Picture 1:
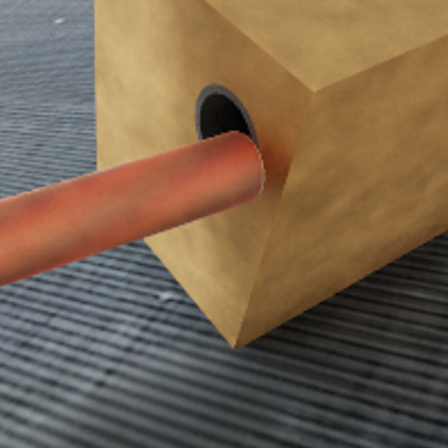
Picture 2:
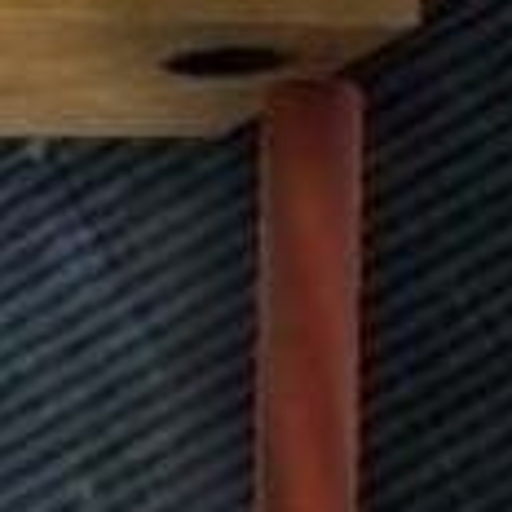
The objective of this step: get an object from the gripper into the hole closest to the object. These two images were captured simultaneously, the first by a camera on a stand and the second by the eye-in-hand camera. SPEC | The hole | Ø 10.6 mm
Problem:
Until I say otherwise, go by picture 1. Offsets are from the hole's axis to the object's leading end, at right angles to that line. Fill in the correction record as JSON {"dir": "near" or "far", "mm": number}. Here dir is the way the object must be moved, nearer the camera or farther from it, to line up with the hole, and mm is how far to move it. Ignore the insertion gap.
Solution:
{"dir": "far", "mm": 6}
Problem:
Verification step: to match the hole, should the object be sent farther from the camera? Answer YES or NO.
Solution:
YES
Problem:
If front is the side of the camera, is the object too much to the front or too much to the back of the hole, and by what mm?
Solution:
Too much to the front, 6 mm.
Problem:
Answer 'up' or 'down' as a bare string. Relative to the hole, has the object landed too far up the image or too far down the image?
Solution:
down
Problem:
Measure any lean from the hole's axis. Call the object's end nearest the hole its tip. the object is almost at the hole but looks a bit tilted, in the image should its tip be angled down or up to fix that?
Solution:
its tip should be angled up.
